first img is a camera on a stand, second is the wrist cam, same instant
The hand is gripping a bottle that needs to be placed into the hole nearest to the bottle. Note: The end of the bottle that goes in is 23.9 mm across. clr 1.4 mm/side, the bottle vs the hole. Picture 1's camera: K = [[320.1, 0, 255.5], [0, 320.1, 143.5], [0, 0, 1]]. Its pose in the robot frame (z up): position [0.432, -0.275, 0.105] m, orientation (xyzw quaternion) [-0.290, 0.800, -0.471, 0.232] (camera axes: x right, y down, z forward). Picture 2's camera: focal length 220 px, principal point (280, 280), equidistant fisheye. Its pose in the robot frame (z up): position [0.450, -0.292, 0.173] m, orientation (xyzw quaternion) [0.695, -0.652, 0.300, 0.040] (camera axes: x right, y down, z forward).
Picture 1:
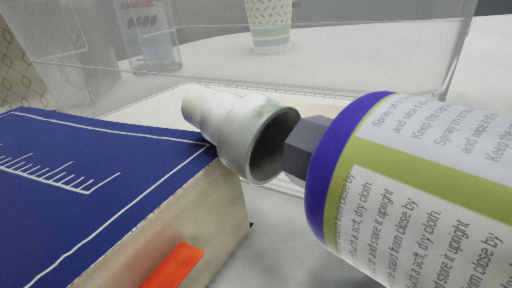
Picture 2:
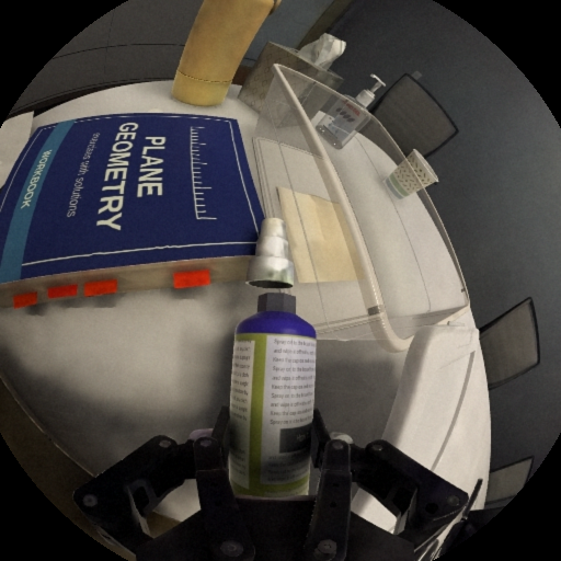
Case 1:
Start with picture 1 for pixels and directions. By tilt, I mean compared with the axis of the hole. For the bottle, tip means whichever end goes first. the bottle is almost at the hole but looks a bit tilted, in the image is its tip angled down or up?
its tip is angled down.

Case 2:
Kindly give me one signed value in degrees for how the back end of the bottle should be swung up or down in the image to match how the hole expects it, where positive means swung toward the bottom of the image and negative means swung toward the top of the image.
+4.5°

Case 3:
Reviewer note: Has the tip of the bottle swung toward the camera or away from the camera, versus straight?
The tip has swung 8.9° away from the camera.

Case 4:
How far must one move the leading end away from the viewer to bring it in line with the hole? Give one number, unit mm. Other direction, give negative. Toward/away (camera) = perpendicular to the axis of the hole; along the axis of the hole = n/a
-4.7

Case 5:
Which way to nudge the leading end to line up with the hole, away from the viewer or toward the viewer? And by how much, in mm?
Toward, 4.7 mm

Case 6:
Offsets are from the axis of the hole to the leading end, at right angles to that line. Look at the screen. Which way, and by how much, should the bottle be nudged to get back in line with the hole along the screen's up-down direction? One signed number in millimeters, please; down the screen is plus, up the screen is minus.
+4.4 mm

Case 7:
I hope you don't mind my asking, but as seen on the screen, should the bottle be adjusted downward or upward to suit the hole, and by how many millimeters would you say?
Downward, 4.4 mm
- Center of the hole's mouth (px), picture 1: (275, 147)
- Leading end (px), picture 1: (305, 149)
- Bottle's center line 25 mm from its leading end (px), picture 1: (370, 175)
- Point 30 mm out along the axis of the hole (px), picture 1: (351, 189)
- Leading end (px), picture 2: (277, 298)
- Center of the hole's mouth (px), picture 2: (269, 284)
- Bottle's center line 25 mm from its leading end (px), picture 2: (275, 336)
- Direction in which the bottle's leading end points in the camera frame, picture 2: [0.05, -0.93, 0.36]
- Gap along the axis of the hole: 8.2 mm
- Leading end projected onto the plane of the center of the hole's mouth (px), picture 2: (278, 286)
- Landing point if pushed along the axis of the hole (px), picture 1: (287, 139)

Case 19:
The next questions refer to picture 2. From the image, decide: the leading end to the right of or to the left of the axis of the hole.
Right

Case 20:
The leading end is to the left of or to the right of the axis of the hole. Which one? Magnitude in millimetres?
Right, 6.0 mm
